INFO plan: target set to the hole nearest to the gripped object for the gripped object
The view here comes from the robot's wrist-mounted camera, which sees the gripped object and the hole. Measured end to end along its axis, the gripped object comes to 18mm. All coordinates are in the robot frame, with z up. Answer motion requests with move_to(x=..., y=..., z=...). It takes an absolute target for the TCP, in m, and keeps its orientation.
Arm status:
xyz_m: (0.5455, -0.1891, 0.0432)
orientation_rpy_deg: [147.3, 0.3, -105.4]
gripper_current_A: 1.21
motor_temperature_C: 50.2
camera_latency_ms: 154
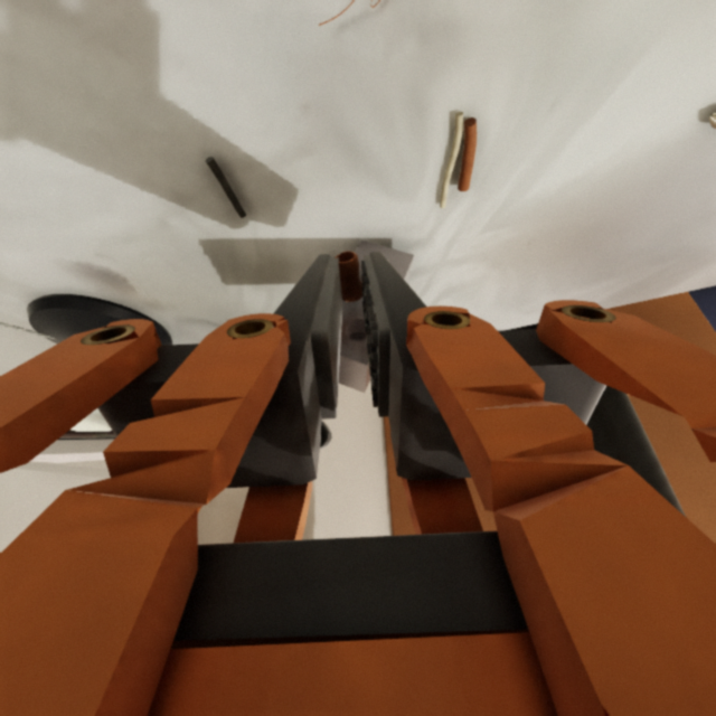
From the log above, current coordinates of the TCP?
(0.5455, -0.1891, 0.0432)

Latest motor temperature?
50.2 C

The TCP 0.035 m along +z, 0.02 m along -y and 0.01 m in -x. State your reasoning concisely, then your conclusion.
Now at (0.5455, -0.1891, 0.0432)
Move by (-0.0100, -0.0200, 0.0350)
x: 0.5455 - 0.0100 = 0.5355
y: -0.1891 - 0.0200 = -0.2091
z: 0.0432 + 0.0350 = 0.0782
Final answer: move_to(x=0.5355, y=-0.2091, z=0.0782)
